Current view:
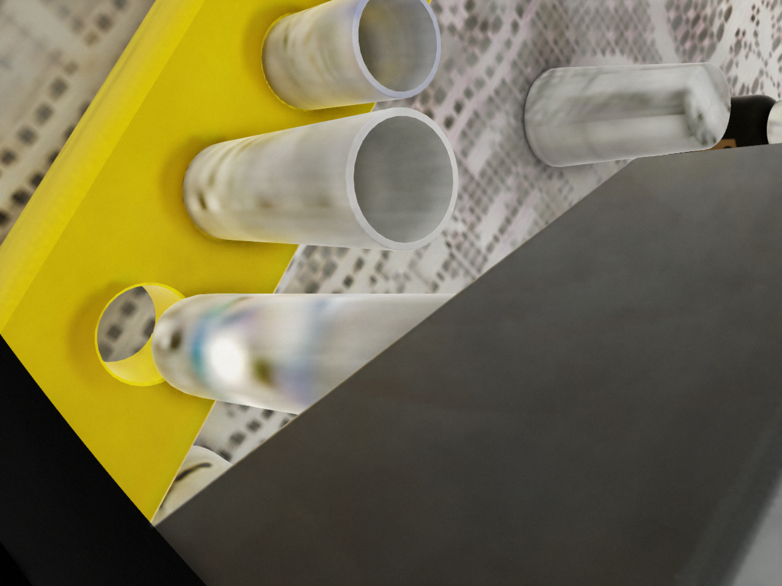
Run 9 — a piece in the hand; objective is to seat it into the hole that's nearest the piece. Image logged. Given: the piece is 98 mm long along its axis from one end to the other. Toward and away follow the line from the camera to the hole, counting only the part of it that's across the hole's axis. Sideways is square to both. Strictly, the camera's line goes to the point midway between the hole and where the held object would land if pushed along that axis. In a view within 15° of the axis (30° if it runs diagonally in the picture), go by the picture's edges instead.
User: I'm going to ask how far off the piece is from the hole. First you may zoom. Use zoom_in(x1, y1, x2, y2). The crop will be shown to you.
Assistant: zoom_in(0, 166, 420, 586)
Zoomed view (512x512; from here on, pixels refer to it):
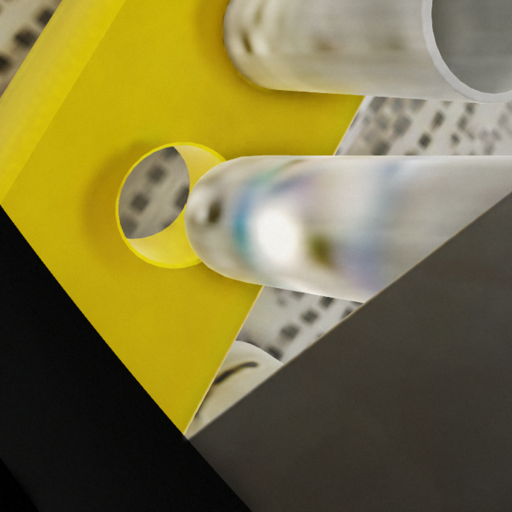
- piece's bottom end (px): (223, 215)
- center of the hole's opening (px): (181, 205)
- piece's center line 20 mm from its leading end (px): (322, 224)
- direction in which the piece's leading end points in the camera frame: [-0.75, -0.01, 0.66]
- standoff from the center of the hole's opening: 5.9 mm
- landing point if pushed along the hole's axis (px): (206, 208)
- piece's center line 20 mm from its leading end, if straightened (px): (294, 245)

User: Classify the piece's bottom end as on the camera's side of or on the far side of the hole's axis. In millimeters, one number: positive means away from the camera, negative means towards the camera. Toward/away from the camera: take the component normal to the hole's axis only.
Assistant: 3.4

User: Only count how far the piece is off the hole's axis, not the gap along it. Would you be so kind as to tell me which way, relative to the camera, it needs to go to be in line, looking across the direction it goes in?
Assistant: Toward the camera

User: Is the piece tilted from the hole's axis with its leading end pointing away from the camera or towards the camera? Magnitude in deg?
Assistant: 7.3 degrees towards

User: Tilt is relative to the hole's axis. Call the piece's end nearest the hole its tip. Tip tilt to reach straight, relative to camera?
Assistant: 7.3° away from the camera.
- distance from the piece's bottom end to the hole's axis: 3.5 mm
